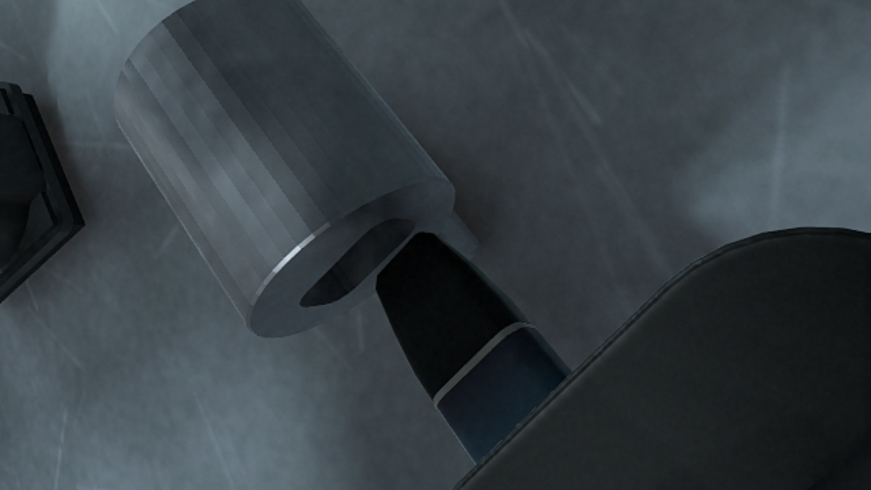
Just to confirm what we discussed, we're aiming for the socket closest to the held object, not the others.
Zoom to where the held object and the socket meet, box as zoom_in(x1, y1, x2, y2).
zoom_in(190, 70, 610, 490)
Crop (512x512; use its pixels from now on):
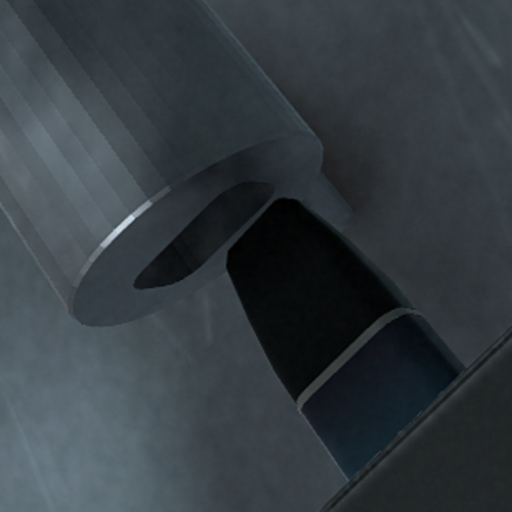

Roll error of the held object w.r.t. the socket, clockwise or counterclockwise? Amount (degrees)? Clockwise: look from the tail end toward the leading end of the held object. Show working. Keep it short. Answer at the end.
Across its leading end, its midline runs from [227, 261] to [291, 193]
Matched to the socket, that would run from [229, 261] to [289, 193]
So it's rolled about 4° clockwise
=> Clockwise, 4°

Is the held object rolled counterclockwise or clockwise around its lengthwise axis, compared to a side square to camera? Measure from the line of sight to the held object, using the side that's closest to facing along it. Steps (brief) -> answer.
Across its leading end, its midline runs from [227, 261] to [291, 193]
Square to the camera, that would run from [219, 257] to [297, 198]
So it's rolled about 19° counterclockwise
=> Counterclockwise

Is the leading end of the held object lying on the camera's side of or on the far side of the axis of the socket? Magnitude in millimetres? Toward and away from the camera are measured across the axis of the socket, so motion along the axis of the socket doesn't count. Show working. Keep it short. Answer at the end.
Leading end at [258, 228], socket at [205, 236]
Gap along the axis ≈ 2.7 mm
Pushed straight in, it lands at [248, 214]
Its miss has a component of 7.8 px away from the camera
Scale that way ≈ 2.06 px/mm
Offset = 7.8 / 2.06 = 3.8 mm
=> Far side, 3.8 mm

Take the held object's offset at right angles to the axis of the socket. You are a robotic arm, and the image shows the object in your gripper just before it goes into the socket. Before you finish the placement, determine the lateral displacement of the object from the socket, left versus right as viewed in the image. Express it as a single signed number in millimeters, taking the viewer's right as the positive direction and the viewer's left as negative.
+7.4 mm

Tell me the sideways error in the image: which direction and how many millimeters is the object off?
Right, 7.4 mm

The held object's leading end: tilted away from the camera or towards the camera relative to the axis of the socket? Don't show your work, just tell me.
Away

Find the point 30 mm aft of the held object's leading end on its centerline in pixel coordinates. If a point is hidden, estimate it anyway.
[372, 377]

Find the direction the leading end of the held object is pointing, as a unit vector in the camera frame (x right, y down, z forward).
[-0.55, -0.68, 0.49]

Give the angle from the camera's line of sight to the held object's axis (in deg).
60°

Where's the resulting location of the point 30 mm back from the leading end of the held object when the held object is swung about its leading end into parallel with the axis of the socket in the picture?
[376, 384]

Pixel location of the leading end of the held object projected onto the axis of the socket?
[215, 250]
